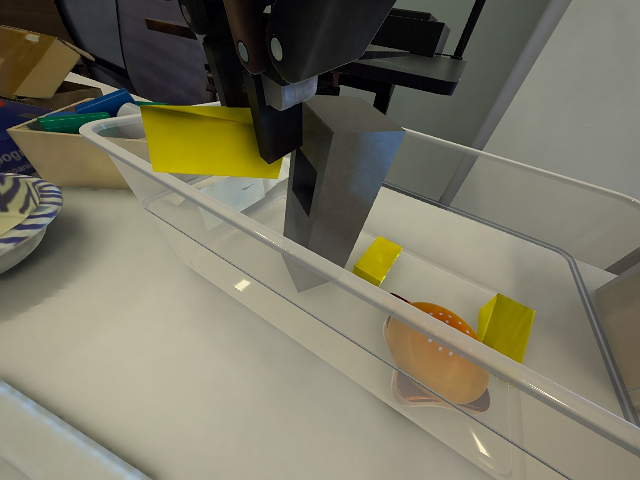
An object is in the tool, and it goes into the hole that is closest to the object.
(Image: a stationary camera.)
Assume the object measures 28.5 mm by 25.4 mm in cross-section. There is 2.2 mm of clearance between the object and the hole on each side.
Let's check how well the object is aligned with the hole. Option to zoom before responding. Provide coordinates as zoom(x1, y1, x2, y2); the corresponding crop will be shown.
zoom(120, 0, 390, 270)
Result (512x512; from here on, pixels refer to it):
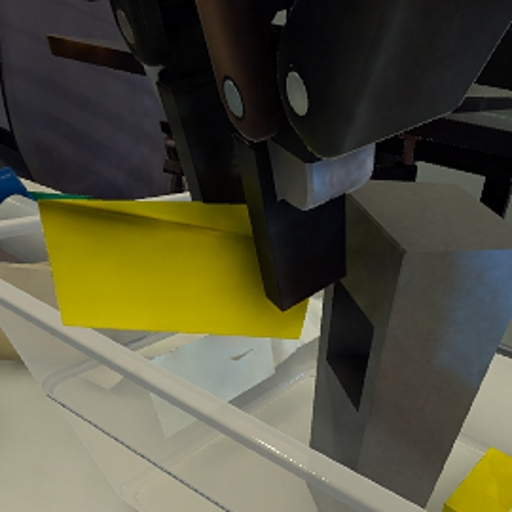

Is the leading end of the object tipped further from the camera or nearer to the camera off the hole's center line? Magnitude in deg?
2° further

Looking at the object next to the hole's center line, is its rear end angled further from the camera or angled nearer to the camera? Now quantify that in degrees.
2° nearer

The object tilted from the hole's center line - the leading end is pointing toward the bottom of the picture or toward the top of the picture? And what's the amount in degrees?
9° down

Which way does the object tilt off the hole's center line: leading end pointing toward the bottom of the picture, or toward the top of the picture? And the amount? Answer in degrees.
9° down

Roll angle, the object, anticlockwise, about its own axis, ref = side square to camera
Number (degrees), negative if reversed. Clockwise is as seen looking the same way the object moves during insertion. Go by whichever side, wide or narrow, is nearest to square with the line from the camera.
-28

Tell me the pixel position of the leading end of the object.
(299, 273)

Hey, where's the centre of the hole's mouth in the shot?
(347, 345)

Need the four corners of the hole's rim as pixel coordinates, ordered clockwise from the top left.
(335, 274), (375, 327), (358, 413), (325, 359)

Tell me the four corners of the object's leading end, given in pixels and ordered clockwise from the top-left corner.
(297, 202), (323, 248), (300, 340), (280, 292)

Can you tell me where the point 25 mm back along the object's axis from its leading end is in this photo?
(208, 261)

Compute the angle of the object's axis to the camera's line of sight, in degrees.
72

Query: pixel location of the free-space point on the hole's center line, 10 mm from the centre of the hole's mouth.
(317, 349)

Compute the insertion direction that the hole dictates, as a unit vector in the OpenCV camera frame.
[0.89, -0.21, 0.41]

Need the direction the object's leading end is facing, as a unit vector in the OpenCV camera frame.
[0.88, -0.07, 0.48]

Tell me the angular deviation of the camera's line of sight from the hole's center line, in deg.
67

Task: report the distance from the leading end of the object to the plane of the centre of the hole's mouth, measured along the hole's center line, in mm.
13.3

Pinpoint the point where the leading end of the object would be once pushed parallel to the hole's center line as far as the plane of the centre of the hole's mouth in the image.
(341, 271)
